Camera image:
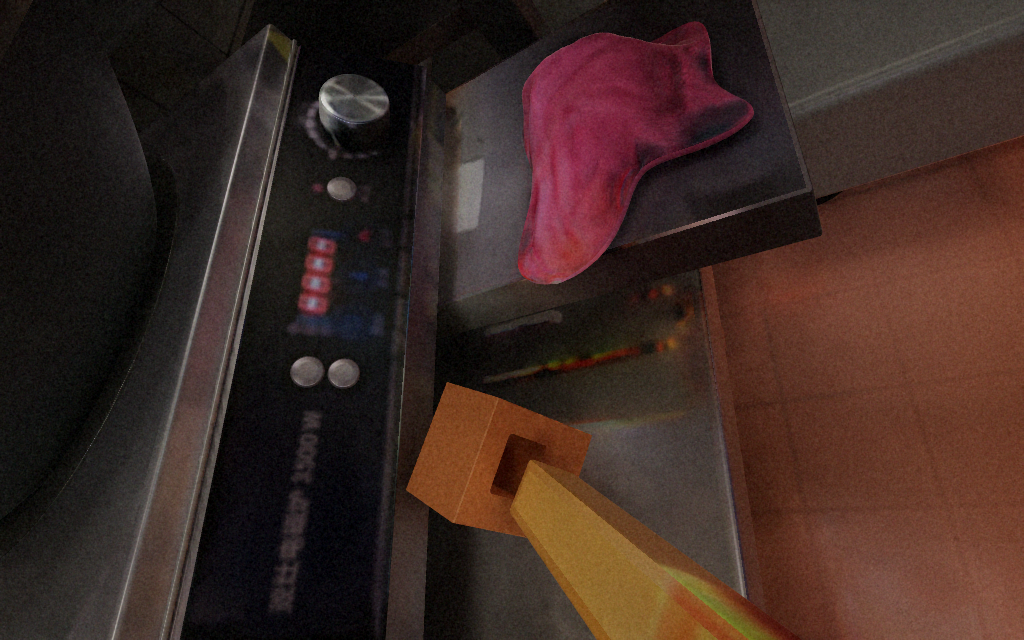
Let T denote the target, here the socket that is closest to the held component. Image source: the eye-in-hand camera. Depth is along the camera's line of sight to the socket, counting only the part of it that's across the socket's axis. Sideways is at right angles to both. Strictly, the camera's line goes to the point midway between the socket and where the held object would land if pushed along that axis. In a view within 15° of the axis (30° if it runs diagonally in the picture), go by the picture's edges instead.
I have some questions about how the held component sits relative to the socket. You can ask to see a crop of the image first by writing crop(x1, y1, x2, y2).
crop(400, 290, 750, 640)
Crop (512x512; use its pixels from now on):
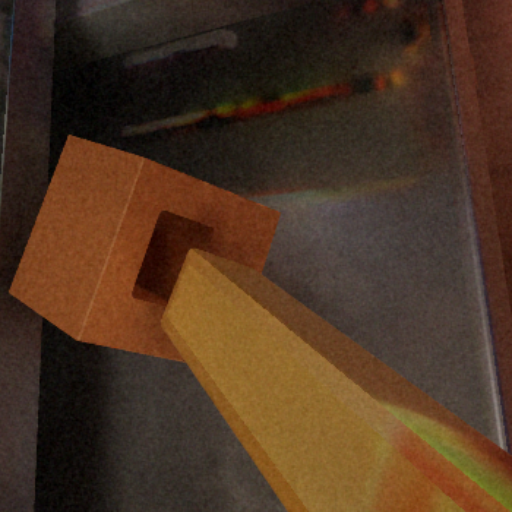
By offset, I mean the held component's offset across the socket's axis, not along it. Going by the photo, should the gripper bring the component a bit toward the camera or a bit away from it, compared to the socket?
A bit toward the camera, 6 mm.
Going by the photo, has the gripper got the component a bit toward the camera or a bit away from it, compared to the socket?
A bit away from the camera, 6 mm.
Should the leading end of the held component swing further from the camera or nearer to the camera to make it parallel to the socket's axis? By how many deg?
21° nearer
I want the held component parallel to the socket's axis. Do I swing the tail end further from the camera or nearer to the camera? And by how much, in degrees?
21° further
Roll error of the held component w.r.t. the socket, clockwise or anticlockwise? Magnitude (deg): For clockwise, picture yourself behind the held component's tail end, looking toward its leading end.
1° anticlockwise
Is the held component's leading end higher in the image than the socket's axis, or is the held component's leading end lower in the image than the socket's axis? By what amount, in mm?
5 mm lower
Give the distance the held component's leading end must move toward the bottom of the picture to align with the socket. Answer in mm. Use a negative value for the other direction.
-5
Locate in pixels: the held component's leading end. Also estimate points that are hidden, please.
[206, 296]
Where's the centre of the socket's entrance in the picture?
[174, 261]
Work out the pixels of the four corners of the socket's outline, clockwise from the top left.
[161, 208], [215, 228], [187, 311], [130, 297]
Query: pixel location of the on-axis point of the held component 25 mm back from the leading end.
[236, 326]
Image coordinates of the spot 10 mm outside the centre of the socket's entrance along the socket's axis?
[195, 270]
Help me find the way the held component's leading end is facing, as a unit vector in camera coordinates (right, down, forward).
[-0.27, -0.01, 0.96]
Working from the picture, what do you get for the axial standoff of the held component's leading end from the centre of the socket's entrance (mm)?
12
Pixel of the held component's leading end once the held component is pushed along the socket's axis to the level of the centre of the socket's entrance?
[181, 283]
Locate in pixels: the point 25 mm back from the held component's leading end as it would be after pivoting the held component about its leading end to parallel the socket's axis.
[266, 325]
